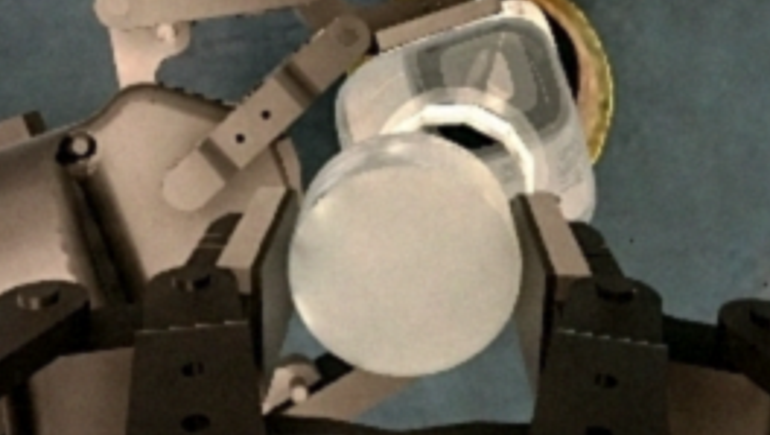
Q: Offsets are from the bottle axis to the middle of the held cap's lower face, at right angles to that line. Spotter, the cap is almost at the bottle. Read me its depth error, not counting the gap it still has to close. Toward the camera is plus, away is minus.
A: -6.0 mm

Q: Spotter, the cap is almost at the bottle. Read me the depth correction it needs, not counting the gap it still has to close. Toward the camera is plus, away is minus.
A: +6.0 mm

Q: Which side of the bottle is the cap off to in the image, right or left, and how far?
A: Left, 5.4 mm

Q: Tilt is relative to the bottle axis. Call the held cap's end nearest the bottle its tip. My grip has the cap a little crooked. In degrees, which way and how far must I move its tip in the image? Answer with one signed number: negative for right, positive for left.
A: -8°
